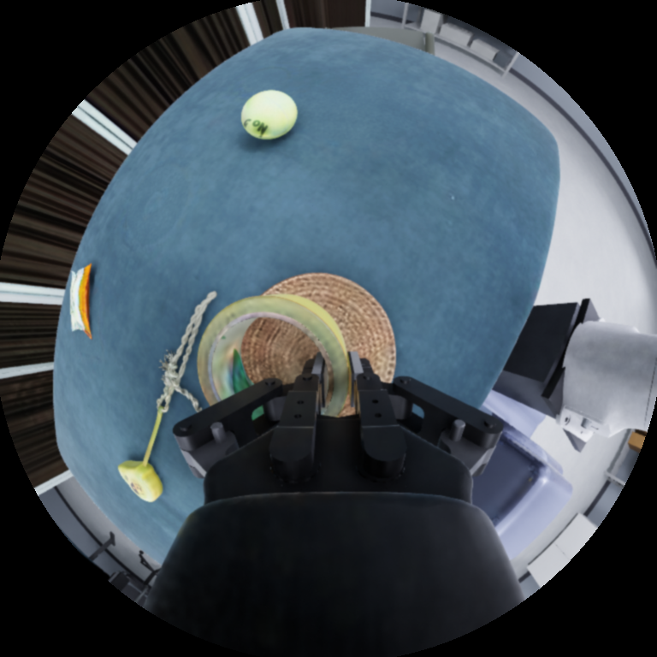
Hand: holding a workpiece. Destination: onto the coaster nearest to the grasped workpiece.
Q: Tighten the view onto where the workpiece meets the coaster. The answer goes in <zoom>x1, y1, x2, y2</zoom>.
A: <zoom>190, 210, 550, 570</zoom>
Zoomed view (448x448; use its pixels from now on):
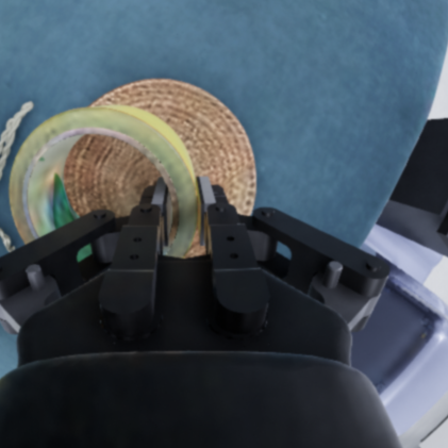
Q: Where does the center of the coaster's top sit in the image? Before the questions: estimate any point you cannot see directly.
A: (152, 182)
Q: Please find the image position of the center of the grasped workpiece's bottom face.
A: (117, 183)
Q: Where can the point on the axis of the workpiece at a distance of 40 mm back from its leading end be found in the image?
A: (100, 205)
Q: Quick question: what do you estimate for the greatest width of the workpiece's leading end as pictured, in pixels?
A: 151 px
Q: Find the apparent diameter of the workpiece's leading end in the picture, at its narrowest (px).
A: 141 px
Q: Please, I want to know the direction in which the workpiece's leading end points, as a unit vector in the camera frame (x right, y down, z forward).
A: [0.04, -0.17, 0.99]
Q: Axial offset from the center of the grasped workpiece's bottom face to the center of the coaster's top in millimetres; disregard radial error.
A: Unclear when looking along the axis: probably 24 to 47 mm. A side view would settle it.
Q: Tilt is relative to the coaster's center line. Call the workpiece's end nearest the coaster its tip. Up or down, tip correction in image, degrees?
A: Down 8°
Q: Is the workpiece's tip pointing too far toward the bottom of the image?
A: No
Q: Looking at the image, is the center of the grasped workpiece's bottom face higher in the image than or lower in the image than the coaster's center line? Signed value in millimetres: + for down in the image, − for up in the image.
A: -3.6
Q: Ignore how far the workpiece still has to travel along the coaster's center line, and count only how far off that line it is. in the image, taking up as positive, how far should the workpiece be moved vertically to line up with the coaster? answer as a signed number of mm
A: -3.6 mm
